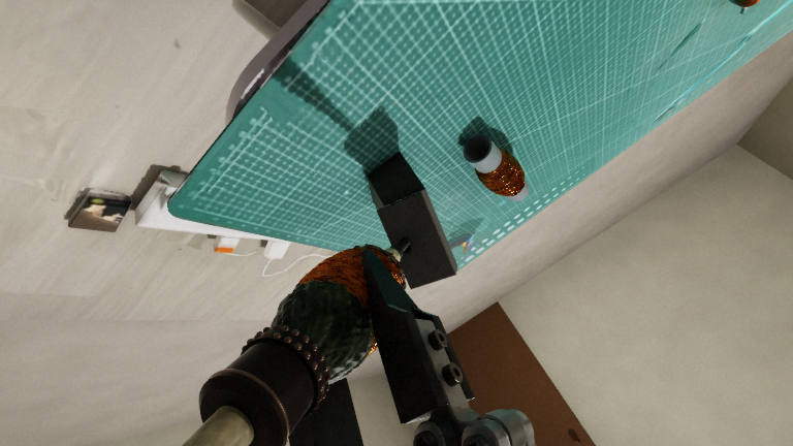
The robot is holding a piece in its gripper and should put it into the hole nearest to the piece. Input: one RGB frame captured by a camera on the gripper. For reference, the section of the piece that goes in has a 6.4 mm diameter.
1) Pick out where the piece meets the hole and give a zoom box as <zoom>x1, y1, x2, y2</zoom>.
<zoom>340, 190, 450, 300</zoom>
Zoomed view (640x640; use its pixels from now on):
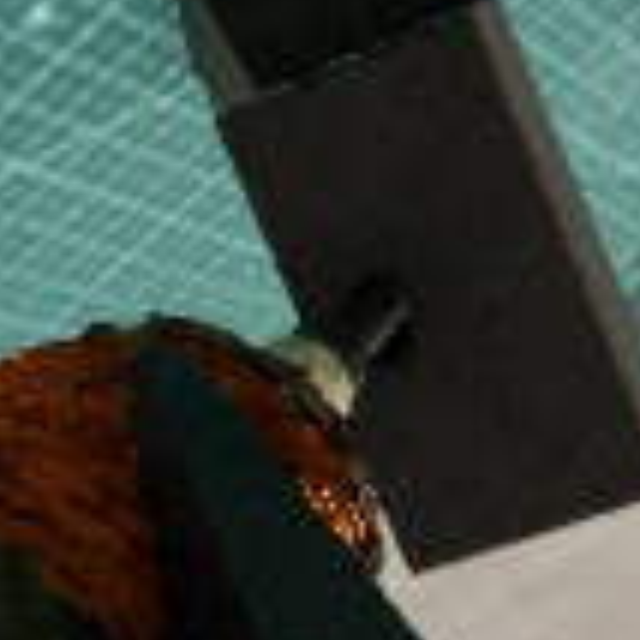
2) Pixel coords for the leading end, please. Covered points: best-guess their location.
(382, 296)
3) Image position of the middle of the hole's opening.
(379, 335)
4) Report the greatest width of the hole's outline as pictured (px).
67 px
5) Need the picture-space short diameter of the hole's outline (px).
62 px
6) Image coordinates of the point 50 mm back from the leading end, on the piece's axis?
(234, 455)
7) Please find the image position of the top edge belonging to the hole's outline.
(380, 302)
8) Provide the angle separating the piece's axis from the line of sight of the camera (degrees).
22°
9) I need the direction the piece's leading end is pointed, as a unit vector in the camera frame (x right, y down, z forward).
[0.29, -0.23, 0.93]
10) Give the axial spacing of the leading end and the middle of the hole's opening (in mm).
1.7 mm
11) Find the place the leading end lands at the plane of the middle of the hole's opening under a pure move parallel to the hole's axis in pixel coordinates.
(385, 292)
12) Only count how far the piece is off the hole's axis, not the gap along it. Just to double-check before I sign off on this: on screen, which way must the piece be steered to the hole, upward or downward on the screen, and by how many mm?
Downward, 5.1 mm
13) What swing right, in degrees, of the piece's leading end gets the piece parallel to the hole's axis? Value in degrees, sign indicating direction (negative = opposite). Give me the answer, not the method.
-3
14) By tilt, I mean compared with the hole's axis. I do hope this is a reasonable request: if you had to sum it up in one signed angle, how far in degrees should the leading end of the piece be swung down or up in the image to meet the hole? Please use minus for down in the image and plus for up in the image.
-3°
